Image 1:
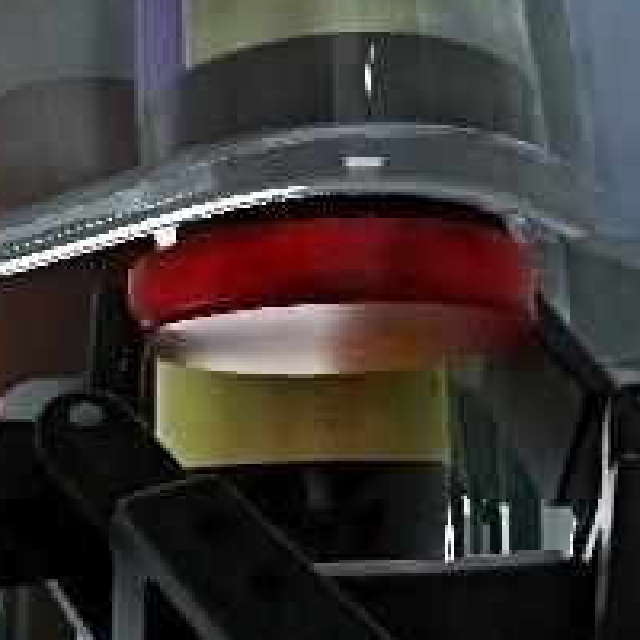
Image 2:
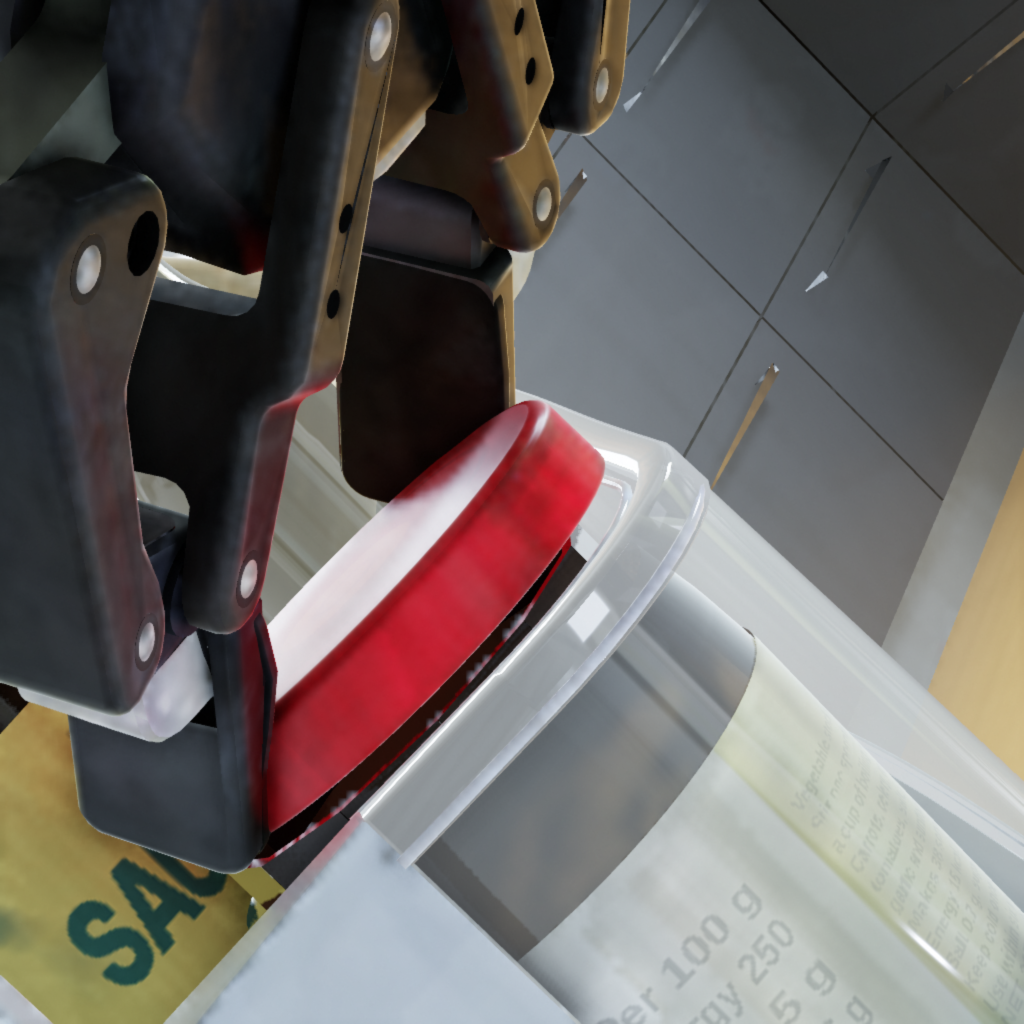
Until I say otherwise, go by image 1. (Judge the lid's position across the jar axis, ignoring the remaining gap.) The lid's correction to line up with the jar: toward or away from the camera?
Away
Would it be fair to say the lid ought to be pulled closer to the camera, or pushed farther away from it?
pushed
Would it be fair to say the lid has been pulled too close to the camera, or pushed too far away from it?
pulled
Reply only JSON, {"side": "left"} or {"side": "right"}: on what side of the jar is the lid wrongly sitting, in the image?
{"side": "left"}
